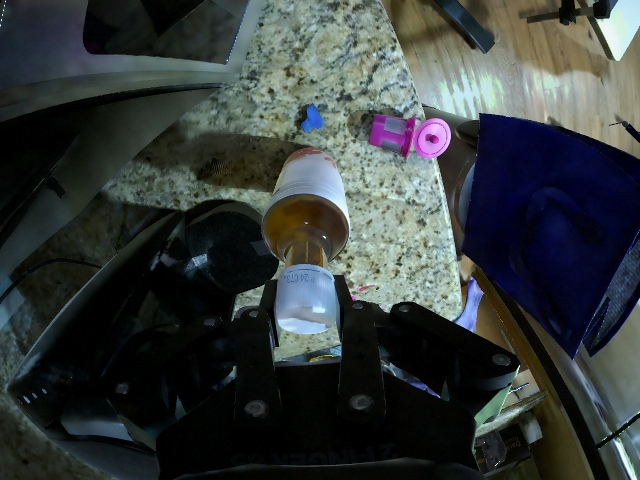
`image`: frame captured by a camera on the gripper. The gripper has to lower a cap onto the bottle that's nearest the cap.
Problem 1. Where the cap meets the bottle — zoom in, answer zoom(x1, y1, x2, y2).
zoom(260, 230, 370, 340)
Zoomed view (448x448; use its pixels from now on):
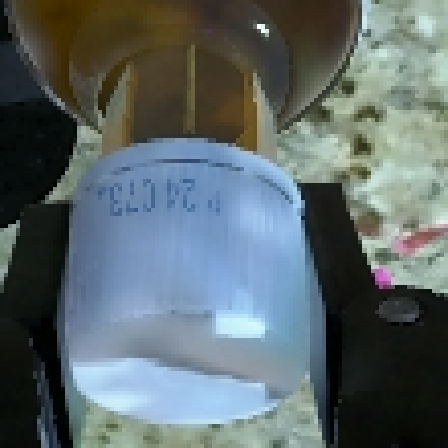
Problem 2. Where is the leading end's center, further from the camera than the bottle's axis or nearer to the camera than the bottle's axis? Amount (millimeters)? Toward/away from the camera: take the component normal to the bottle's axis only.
Nearer, 4.7 mm
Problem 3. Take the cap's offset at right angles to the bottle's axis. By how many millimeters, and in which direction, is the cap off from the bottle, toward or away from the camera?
4.7 mm toward the camera
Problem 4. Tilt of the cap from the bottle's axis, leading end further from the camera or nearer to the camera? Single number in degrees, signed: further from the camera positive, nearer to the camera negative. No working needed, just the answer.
-15
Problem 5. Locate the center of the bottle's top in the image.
[186, 204]
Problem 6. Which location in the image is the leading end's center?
[187, 210]
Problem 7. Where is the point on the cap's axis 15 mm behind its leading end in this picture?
[184, 308]
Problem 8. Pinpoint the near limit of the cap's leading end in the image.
[191, 137]
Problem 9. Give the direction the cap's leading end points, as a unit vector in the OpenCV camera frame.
[-0.01, -0.72, 0.69]
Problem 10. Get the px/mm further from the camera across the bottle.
5.6
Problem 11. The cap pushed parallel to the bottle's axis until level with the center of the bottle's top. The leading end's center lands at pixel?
[189, 177]
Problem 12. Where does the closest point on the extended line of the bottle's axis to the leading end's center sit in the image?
[185, 237]
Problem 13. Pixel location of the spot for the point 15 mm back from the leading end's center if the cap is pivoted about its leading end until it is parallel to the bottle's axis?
[184, 288]
